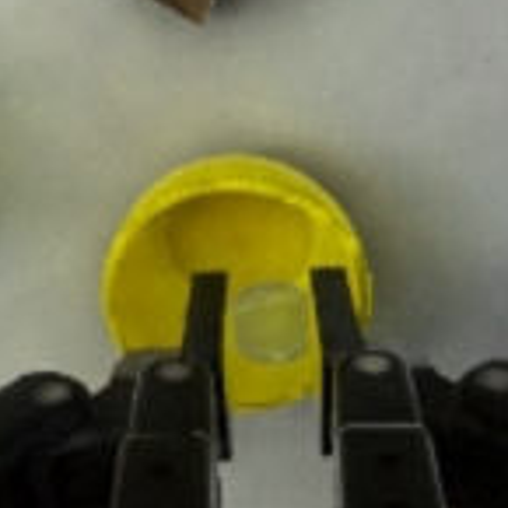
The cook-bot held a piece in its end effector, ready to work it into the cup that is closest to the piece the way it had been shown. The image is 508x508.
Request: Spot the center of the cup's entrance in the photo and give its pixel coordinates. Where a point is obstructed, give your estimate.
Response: (236, 306)
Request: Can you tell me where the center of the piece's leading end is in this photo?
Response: (272, 316)
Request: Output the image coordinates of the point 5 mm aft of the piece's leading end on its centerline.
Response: (273, 330)
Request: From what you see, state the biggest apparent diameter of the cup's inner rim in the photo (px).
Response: 248 px
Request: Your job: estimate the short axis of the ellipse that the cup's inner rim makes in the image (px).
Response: 213 px
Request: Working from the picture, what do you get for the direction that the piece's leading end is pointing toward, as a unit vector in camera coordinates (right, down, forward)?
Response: [-0.07, -0.44, 0.89]
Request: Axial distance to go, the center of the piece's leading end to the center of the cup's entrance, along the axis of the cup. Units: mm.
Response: 3.6 mm
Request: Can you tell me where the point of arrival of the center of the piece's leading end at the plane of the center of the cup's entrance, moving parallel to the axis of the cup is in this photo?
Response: (272, 308)
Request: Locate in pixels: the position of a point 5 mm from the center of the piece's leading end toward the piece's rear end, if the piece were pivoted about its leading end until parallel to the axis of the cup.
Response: (273, 329)
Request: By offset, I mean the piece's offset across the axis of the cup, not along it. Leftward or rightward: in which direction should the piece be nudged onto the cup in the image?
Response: Leftward
